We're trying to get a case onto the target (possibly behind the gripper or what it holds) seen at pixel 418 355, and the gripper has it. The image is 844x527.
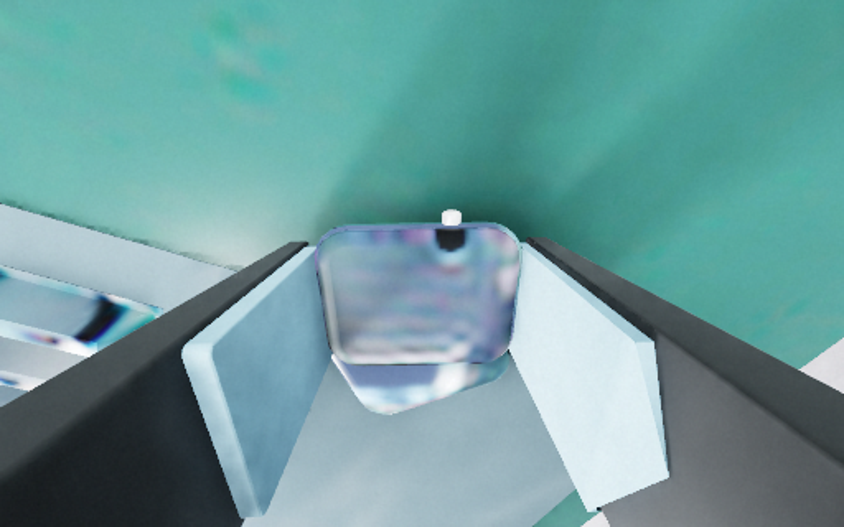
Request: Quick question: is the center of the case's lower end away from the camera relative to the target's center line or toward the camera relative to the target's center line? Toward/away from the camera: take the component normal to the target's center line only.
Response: Toward
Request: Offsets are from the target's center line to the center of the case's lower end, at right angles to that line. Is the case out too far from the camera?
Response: No
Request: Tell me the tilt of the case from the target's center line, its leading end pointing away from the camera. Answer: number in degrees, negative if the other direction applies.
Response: 2
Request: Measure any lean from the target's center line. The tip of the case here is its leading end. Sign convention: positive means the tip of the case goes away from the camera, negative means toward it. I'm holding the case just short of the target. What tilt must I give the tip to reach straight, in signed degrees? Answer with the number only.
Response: -2
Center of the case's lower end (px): (419, 288)
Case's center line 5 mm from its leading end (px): (419, 298)
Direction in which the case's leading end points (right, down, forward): [-0.01, -0.36, 0.93]
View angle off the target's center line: 41°
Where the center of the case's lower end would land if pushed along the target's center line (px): (419, 284)
